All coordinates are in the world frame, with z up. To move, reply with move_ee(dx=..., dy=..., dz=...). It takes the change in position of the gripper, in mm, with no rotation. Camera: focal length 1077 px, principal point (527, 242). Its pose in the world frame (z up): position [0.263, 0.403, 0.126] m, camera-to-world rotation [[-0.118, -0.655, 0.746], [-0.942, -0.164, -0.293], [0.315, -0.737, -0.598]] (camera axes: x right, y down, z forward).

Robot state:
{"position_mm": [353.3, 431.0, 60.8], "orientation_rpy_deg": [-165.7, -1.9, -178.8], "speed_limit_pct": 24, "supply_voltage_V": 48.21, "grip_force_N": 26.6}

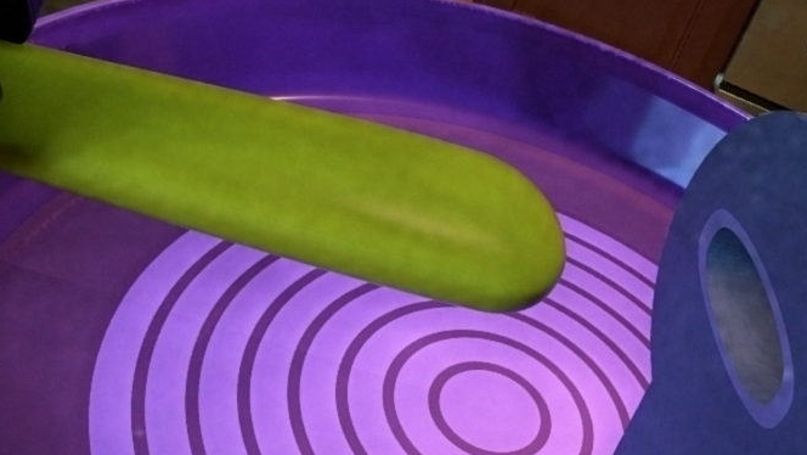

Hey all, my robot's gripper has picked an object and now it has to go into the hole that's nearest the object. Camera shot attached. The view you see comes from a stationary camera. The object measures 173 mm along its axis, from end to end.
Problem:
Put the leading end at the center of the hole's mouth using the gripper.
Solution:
move_ee(dx=-8.3, dy=-19.9, dz=2.1)
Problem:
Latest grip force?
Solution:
26.6 N
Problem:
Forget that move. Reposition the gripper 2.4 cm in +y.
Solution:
move_ee(dx=0.0, dy=24.0, dz=0.0)
